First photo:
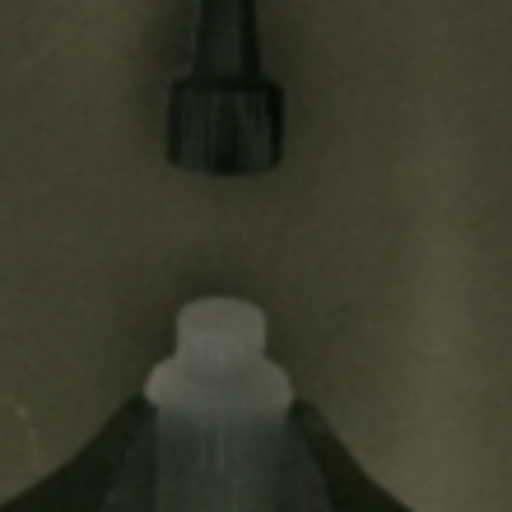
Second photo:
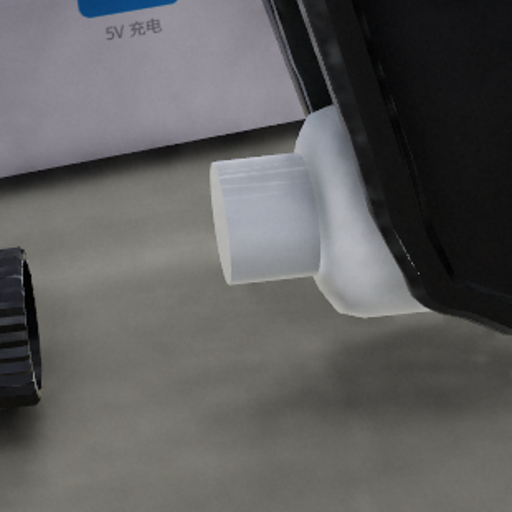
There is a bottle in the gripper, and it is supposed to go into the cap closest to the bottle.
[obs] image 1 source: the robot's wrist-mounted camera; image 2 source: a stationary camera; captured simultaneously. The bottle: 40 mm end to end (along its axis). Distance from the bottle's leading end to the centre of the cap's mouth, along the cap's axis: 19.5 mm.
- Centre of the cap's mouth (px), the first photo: (223, 161)
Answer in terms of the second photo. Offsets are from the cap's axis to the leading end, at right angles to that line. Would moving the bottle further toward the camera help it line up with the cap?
No
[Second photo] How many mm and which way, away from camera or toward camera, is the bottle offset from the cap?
3.2 mm toward the camera.
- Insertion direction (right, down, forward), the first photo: [0.02, -0.90, -0.43]
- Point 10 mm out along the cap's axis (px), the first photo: (221, 230)
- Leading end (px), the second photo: (220, 223)
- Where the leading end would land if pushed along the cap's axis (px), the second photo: (20, 248)
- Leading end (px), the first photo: (222, 315)
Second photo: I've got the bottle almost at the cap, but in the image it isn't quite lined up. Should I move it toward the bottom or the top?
bottom
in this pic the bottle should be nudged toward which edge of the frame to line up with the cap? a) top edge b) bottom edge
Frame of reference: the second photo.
b
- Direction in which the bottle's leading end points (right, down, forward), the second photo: [-0.99, 0.12, 0.05]
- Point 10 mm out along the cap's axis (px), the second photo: (132, 311)
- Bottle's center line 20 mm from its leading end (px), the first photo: (217, 438)
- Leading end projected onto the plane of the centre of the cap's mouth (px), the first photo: (226, 177)
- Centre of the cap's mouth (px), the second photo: (32, 323)
